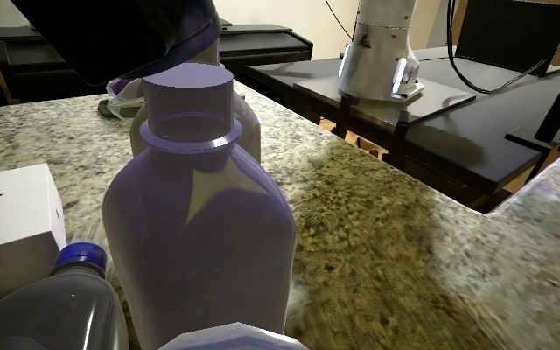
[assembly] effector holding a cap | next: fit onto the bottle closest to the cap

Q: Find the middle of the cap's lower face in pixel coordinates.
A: (167, 47)
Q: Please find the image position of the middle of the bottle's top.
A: (188, 73)
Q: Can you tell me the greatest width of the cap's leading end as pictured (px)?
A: 120
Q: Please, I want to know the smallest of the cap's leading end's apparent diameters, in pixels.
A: 36
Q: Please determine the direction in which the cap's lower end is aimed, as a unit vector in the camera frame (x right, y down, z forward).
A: [0.26, 0.68, 0.69]
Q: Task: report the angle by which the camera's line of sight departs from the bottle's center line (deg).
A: 74.6
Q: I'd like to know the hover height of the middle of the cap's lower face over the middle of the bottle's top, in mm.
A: 8.1
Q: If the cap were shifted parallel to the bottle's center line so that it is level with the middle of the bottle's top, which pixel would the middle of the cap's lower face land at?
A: (171, 78)
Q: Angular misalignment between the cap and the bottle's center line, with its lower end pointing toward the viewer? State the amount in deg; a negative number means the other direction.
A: -6.3
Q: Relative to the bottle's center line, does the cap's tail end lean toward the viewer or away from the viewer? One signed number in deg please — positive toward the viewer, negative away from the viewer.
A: 6.3
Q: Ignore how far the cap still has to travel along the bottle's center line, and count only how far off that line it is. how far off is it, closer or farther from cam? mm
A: closer, 4.8 mm
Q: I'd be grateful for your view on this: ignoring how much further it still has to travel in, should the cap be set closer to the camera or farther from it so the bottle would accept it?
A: farther
